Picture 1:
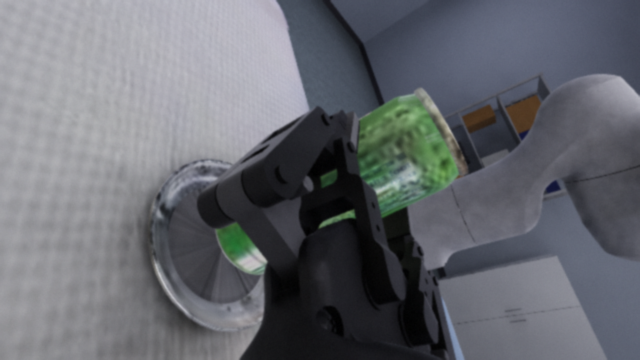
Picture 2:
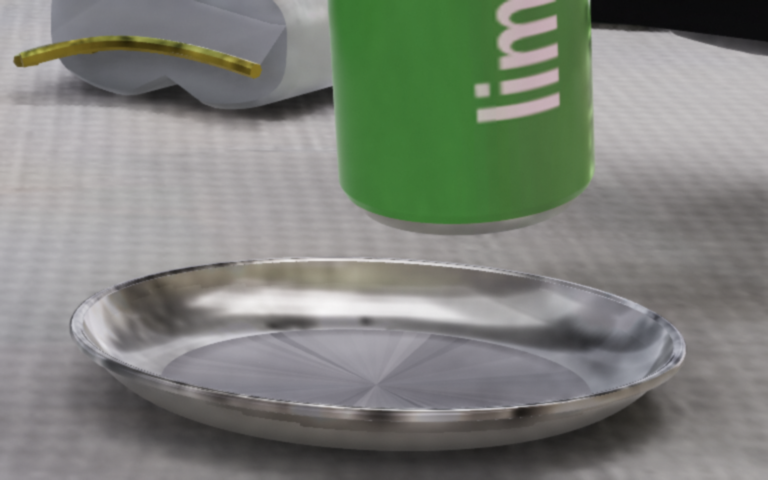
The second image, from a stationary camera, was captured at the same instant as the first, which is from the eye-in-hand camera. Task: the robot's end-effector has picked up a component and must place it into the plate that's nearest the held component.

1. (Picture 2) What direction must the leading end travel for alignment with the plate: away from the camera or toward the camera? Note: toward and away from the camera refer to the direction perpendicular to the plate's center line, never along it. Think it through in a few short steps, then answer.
Picture 2: leading end at (467, 197), plate at (378, 326)
Picture 1: leading end at (241, 237), plate at (234, 237)
Let g be the gap along the axis, d the offset away from picture 2's camera, and s the offset to the right in picture 2
s ≈ 18.5 mm
In picture 2 it looks 29.6 mm out along the axis: 0.97 g + 0.25 d = 29.6
In picture 1 it looks 2.0 mm across the axis (down is positive): 0.9 d - 0.43 s = 2.0
Solving: g = 27.7 mm, d = 11.1 mm
=> toward
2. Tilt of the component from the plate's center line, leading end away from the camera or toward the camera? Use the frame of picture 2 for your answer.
away
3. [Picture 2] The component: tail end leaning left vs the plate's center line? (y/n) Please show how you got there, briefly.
Leading end at (467, 197)
30 mm back along its center line: (461, 68)
If it were straight, that would be at (474, 63)
The difference has a component of 12.7 px left
At about 4.56 px/mm, that's 12.7 / 4.56 = 2.8 mm
Its tail end leans asin(2.8 / 30) = 5° that way, so its leading end points right
=> yes
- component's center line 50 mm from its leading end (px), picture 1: (300, 206)
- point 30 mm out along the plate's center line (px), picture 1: (262, 226)
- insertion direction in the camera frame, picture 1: [-0.81, 0.36, 0.45]
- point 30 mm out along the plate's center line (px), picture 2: (384, 193)
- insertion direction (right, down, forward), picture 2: [-0.04, 0.98, 0.22]
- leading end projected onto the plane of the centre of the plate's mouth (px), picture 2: (461, 318)
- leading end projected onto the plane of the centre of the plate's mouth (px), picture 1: (215, 247)
